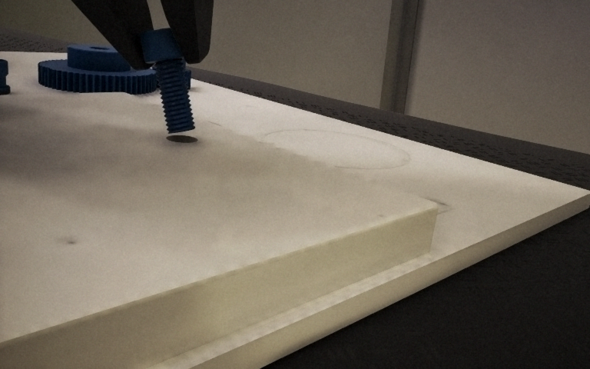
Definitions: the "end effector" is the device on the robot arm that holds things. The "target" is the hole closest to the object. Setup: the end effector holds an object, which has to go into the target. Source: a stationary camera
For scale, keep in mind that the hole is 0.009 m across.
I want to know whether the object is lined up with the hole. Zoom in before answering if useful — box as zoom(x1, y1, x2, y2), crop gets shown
zoom(90, 0, 270, 180)
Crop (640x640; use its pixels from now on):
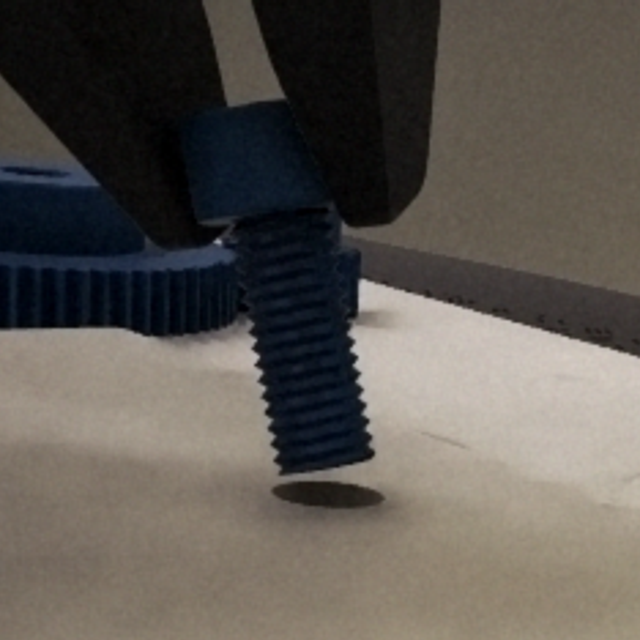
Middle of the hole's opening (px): [328, 493]
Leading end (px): [326, 466]
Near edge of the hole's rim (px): [327, 506]
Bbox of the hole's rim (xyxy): [272, 480, 383, 507]
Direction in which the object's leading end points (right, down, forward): [0.15, 0.97, 0.18]
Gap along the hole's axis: 3.3 mm
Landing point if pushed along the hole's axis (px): [324, 505]
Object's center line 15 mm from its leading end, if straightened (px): [336, 279]
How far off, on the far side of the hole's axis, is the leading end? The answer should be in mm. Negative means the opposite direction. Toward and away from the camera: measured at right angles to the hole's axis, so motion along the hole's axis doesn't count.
-4.4
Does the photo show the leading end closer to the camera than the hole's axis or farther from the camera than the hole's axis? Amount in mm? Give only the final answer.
4.4 mm closer
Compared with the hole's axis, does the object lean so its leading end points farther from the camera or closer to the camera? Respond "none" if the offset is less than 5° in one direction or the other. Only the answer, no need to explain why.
Closer
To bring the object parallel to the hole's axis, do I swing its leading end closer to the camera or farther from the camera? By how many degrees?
9° farther
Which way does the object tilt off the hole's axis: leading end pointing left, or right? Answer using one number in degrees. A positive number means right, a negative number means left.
14
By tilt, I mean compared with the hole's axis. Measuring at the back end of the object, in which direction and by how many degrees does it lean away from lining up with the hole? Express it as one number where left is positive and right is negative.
+14°
